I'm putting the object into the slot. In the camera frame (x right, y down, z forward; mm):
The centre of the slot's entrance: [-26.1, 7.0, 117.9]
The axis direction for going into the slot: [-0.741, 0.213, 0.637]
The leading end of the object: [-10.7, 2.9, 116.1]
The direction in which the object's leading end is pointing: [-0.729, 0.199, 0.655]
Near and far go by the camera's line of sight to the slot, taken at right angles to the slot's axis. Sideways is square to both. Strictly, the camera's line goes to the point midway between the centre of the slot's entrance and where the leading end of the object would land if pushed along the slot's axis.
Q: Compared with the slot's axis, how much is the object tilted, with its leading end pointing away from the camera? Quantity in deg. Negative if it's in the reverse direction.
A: 1
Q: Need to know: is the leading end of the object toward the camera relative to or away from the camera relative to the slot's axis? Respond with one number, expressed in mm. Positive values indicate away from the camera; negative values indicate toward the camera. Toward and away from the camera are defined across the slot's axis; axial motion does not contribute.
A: 9
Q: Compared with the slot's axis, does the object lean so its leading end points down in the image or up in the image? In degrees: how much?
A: Up, 1 degree
